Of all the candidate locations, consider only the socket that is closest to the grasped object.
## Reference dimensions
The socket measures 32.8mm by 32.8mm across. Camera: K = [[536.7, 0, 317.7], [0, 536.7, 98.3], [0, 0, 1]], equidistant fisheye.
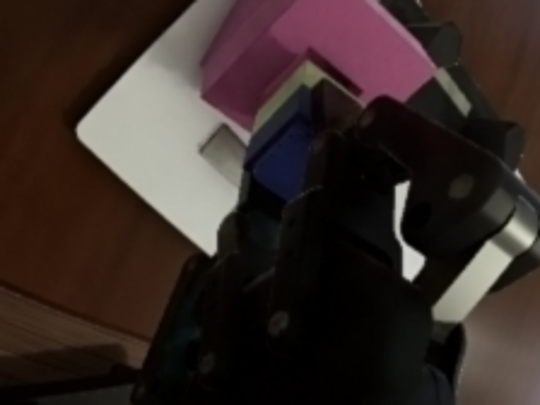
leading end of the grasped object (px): (312, 108)
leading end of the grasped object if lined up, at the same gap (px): (313, 108)
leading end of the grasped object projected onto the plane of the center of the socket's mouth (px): (309, 96)
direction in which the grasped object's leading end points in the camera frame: [0.06, -0.49, 0.87]
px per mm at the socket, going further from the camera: 2.0
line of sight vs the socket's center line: 31°
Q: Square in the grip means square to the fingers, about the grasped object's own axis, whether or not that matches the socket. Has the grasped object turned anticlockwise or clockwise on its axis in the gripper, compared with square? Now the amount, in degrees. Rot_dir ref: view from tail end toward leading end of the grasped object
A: 3° anticlockwise
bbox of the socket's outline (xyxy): [255, 45, 364, 140]
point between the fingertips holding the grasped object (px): (302, 125)
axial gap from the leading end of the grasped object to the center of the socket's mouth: 10.2 mm
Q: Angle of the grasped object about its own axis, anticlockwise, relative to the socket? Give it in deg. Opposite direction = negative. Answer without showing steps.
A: +4
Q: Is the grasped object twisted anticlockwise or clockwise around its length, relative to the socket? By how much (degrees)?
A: 4° anticlockwise
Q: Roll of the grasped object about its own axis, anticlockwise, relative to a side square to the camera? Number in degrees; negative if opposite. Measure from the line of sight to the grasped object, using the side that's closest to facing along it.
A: -33
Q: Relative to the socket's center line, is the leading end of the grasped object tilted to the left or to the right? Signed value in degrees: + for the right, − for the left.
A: +10
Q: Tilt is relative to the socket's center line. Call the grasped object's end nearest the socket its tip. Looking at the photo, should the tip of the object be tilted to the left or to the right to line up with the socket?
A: To the left.
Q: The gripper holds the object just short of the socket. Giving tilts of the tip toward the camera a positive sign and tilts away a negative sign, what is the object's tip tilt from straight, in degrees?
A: -3°
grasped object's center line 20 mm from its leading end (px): (308, 136)
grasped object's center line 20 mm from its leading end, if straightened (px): (318, 137)
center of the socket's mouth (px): (310, 95)
